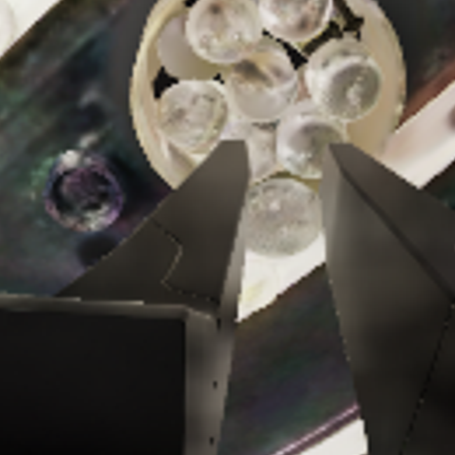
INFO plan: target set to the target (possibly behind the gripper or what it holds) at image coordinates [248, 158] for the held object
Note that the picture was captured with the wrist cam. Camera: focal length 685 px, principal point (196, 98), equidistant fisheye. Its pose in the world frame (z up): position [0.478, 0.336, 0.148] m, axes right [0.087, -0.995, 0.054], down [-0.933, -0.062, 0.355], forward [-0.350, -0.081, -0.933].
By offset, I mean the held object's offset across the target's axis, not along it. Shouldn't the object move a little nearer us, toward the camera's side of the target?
No
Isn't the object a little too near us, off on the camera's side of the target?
Yes
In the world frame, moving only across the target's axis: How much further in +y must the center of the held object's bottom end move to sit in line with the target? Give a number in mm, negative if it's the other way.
1
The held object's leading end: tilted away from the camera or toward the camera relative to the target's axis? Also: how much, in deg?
toward, 2°
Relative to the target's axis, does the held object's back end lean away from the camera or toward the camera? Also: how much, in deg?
away, 2°
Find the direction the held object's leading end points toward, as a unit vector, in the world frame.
[0.06, -0.07, -1.00]
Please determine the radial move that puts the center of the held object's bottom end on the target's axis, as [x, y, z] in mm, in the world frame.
[-3.9, 0.9, 0.0]
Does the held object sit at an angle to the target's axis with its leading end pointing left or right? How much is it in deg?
right, 5°
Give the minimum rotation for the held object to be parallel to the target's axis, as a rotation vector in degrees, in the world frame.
[4, 4, 0]
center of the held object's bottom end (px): (278, 216)
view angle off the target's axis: 27°
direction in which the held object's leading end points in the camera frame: [0.02, -0.41, 0.91]
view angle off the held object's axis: 35°
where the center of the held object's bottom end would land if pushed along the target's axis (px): (254, 141)
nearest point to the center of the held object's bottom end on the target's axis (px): (270, 235)
